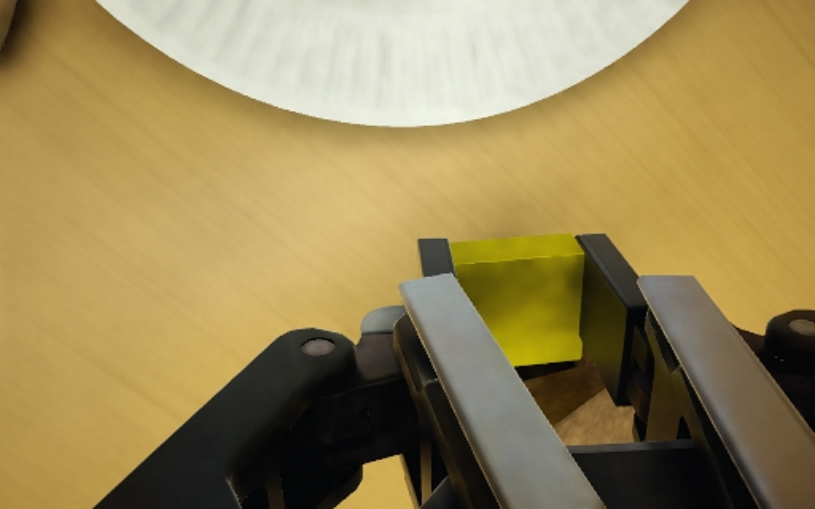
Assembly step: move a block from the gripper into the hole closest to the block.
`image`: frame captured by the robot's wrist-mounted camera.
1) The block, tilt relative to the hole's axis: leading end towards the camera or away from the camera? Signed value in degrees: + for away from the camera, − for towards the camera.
1
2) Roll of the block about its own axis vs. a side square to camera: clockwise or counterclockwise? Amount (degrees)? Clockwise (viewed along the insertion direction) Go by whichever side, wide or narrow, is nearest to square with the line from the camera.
Counterclockwise, 17°
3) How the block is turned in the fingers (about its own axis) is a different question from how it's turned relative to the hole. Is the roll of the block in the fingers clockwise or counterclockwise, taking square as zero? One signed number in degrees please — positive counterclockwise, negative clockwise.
6
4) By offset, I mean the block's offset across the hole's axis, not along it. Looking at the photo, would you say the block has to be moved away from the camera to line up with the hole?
Yes
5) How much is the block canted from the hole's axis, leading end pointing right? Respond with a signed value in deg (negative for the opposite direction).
-12
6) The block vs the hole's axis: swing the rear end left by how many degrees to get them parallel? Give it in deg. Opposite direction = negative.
12
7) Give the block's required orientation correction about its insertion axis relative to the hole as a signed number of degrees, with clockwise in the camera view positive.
3°
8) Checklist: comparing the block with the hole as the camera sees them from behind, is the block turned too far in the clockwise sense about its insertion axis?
No
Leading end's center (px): (507, 353)
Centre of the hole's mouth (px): (513, 367)
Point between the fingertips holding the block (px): (508, 275)
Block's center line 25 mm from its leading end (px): (511, 255)
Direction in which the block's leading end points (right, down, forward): [0.02, 0.91, 0.40]
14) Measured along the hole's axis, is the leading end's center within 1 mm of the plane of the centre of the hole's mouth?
No
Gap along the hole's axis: 9.0 mm
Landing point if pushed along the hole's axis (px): (514, 385)
